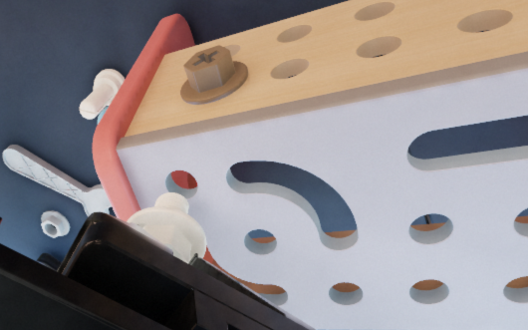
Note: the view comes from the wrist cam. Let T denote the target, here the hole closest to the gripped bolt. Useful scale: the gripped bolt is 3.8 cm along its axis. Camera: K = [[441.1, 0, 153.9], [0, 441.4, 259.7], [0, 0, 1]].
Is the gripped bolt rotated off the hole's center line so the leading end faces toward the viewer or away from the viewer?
Away

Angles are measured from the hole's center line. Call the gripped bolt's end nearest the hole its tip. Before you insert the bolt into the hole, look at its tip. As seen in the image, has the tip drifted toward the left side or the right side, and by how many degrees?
The left side, 8 degrees

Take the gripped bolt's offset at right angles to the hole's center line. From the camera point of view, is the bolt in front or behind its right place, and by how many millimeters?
In front, 3.0 mm
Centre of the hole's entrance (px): (181, 185)
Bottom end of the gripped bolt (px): (173, 203)
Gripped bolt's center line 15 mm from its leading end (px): (168, 224)
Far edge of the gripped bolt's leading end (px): (168, 214)
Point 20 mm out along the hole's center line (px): (169, 209)
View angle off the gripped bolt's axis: 36 deg
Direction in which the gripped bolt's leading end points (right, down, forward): [0.16, -0.67, 0.72]
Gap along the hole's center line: 18.3 mm
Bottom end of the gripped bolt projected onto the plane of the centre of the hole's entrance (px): (184, 180)
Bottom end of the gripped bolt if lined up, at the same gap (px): (170, 207)
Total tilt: 8 deg
